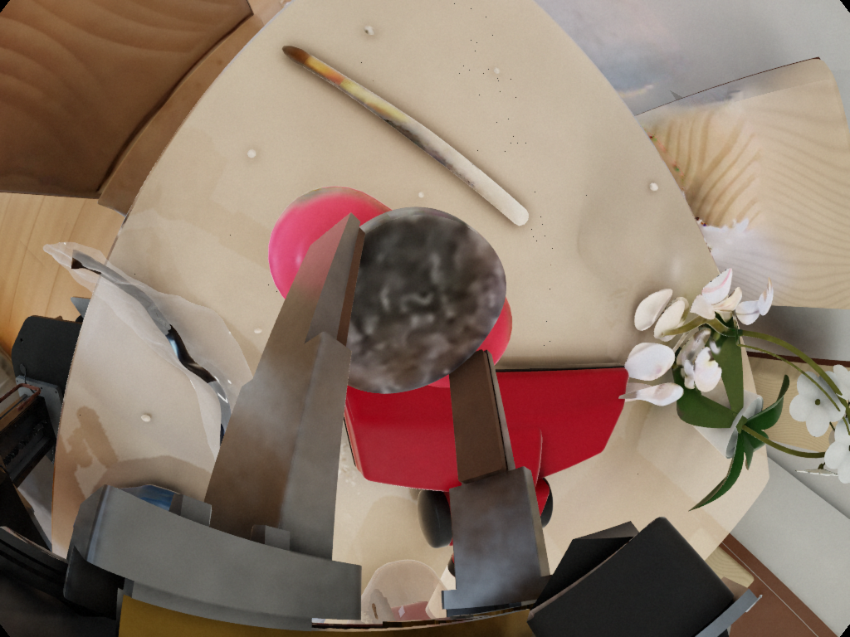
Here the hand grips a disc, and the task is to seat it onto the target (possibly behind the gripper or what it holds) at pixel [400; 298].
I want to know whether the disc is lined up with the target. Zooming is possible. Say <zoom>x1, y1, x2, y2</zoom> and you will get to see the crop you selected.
<zoom>270, 90, 680, 500</zoom>
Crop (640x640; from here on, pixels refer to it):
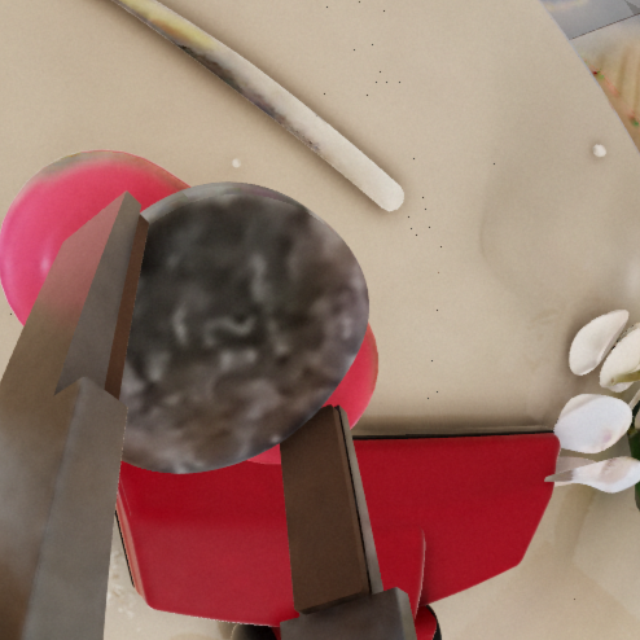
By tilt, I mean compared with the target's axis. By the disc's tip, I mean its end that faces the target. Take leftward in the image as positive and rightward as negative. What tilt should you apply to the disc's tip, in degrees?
-5°
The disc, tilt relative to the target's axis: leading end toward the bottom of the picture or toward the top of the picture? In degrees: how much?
14° up
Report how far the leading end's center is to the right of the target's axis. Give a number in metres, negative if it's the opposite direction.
0.0004
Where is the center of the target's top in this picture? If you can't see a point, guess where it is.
x=204, y=324
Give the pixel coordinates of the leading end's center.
x=214, y=336
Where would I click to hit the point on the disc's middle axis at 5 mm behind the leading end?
x=221, y=347
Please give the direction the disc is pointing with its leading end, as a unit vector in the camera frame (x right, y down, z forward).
[-0.31, -0.51, 0.80]
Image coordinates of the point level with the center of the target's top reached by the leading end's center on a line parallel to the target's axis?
x=206, y=323
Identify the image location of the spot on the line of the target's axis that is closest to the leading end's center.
x=212, y=336
